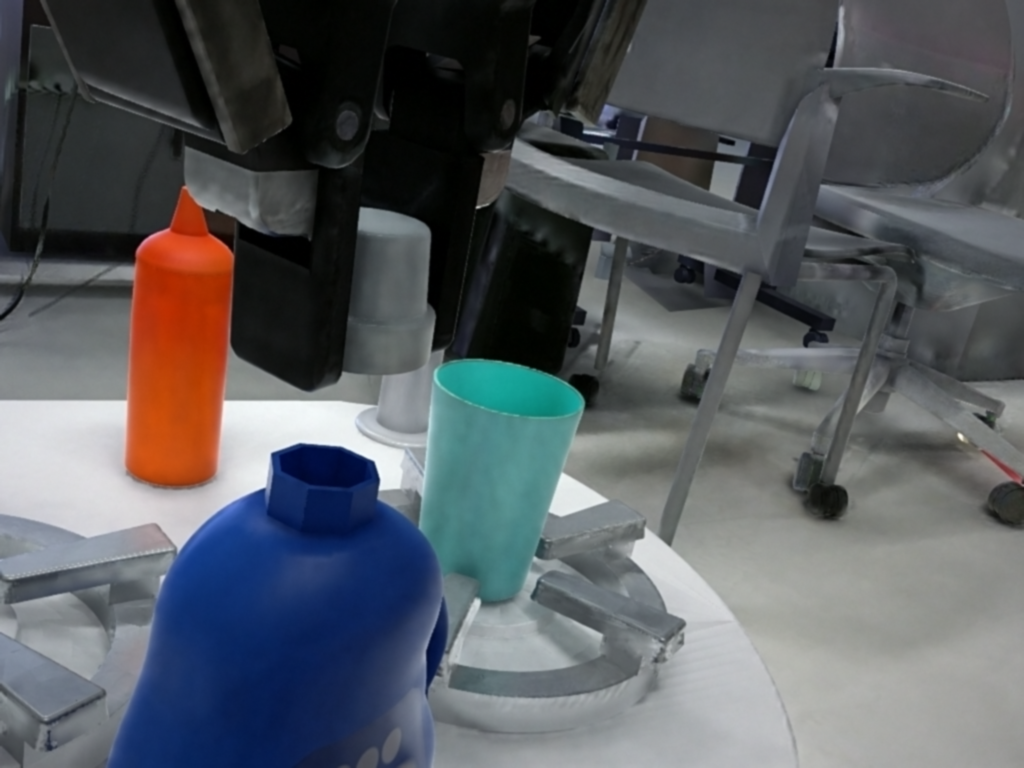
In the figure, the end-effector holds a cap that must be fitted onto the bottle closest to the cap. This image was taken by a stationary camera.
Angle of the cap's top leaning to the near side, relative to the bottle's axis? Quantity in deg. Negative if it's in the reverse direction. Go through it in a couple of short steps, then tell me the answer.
If it were straight, the cap would be seen about 71° from end-on
It's seen about 71° from end-on
Its top leans 71 - 71 = 0°
=> 0
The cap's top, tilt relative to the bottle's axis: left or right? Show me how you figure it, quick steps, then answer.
Lower end at (359, 350)
20 mm back along its center line: (373, 240)
If it were straight, that would be at (376, 241)
The difference has a component of 3.8 px left
At about 5.92 px/mm, that's 3.8 / 5.92 = 0.6 mm
Its top leans asin(0.6 / 20) = 2° that way, so its lower end points right
=> left
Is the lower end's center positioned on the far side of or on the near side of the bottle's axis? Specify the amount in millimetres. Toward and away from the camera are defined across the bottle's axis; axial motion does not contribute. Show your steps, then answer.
Lower end at (359, 350), bottle at (325, 466)
Gap along the axis ≈ 19.1 mm
Pushed straight on, it lands at (343, 448)
Its miss has a component of 20.3 px to the far side
Scale that way ≈ 2.34 px/mm
Offset = 20.3 / 2.34 = 8.7 mm
=> far side, 8.7 mm
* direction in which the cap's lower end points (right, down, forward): [-0.17, 0.93, 0.34]
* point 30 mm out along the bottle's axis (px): (350, 303)
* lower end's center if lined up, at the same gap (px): (341, 364)
